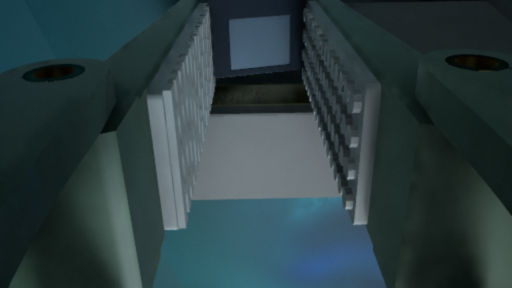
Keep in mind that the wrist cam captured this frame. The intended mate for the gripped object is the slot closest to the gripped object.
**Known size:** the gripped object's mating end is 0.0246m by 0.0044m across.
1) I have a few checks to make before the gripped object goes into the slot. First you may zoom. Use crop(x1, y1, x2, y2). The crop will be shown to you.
crop(120, 0, 340, 220)
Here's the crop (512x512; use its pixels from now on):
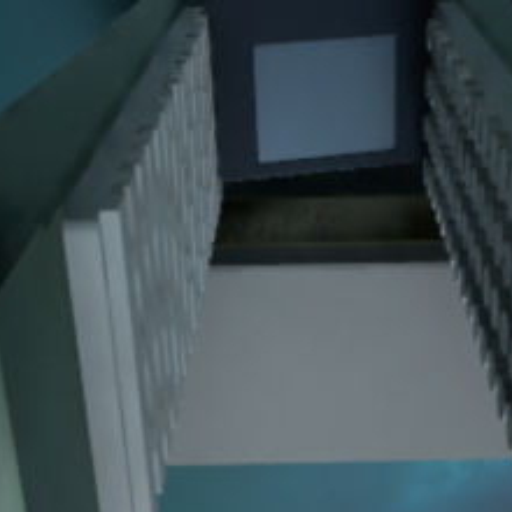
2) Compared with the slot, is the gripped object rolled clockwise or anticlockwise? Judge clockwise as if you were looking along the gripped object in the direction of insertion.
anticlockwise
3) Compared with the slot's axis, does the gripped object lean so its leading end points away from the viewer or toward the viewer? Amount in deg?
11.4° toward
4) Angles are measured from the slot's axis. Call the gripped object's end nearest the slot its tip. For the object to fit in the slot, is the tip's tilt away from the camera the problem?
No
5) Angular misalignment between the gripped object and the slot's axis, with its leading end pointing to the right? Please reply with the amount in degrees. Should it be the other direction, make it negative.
0.8
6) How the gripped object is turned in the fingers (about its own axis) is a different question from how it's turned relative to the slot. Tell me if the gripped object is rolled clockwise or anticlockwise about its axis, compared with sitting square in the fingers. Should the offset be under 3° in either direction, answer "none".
anticlockwise
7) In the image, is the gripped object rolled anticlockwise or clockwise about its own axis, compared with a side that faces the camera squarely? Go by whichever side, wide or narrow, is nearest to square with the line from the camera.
anticlockwise
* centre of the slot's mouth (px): [328, 219]
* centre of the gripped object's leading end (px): [322, 165]
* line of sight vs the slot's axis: 58.5°
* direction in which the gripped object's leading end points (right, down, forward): [0.02, 0.90, 0.44]
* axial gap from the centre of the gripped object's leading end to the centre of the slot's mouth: 7.4 mm
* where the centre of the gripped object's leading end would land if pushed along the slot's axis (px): [323, 220]
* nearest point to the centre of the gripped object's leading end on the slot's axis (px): [328, 164]
